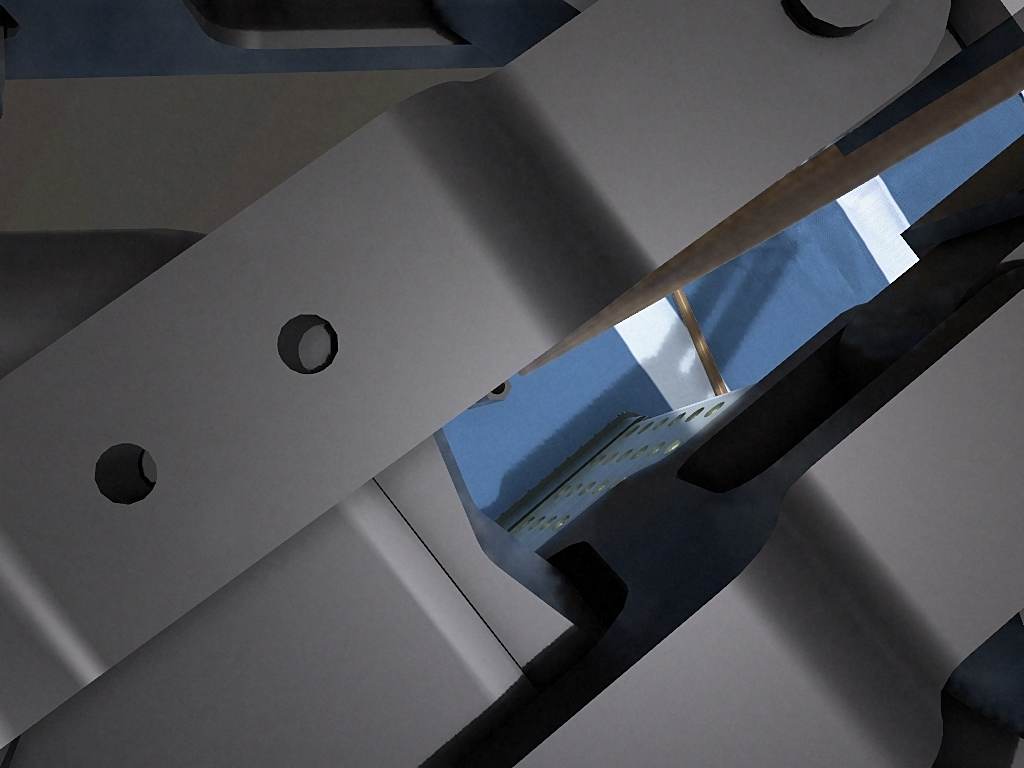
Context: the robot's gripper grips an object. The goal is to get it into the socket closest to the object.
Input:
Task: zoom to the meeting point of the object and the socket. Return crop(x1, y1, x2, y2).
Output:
crop(470, 320, 580, 430)
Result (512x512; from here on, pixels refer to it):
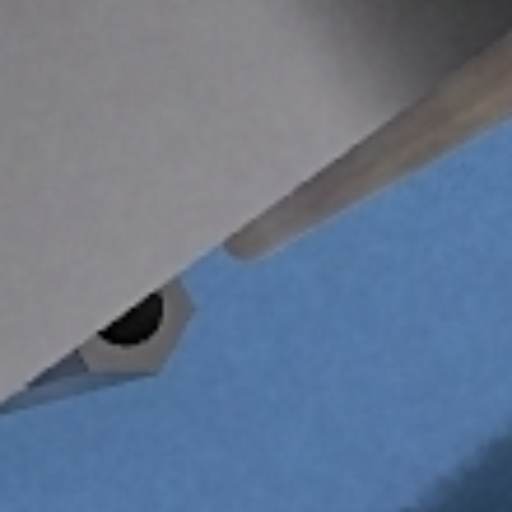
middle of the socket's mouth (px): x=125, y=307
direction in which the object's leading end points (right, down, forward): [-0.22, 0.14, 0.97]
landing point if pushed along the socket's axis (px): x=112, y=285
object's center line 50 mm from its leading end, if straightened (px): x=484, y=155

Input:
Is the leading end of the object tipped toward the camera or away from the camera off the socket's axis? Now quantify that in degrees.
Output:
away, 2.4°

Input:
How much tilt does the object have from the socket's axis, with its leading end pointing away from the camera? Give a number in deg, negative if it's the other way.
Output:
+2.4

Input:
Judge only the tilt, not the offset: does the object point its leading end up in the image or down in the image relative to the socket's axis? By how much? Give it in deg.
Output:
down, 3.7°

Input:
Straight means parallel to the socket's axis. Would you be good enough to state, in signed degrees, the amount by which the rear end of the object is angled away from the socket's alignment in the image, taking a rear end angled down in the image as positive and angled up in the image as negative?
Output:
-3.7°

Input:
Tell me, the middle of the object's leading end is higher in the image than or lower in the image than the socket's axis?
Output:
higher

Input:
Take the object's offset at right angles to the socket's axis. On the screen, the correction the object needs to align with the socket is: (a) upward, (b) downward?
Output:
(b) downward
